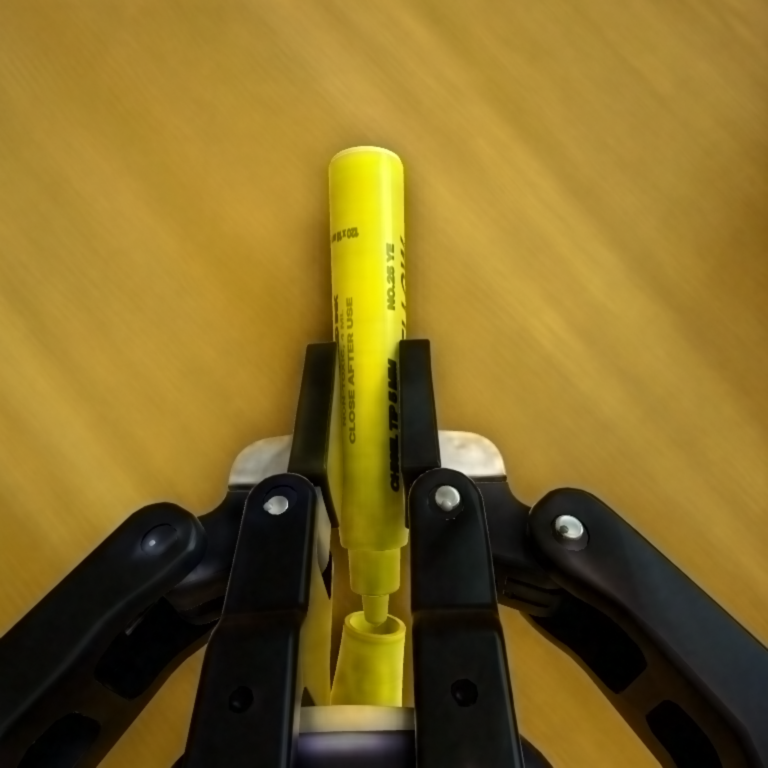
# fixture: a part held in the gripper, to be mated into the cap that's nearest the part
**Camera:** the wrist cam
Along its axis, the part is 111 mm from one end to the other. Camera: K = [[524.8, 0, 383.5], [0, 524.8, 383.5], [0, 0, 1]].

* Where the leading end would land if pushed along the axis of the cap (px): (374, 638)
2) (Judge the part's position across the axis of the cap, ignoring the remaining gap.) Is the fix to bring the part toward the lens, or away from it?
Away from the lens, 8.5 mm.
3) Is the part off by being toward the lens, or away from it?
Toward the lens, 8.5 mm.
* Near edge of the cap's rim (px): (373, 634)
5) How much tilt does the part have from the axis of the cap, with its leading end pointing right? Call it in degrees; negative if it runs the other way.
+8
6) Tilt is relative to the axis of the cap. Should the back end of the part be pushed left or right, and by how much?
Right, 8°
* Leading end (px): (376, 627)
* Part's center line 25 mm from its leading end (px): (373, 517)
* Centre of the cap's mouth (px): (375, 623)
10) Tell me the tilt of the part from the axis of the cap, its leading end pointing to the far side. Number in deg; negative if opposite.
-1
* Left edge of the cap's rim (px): (350, 619)
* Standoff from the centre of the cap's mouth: 2.5 mm
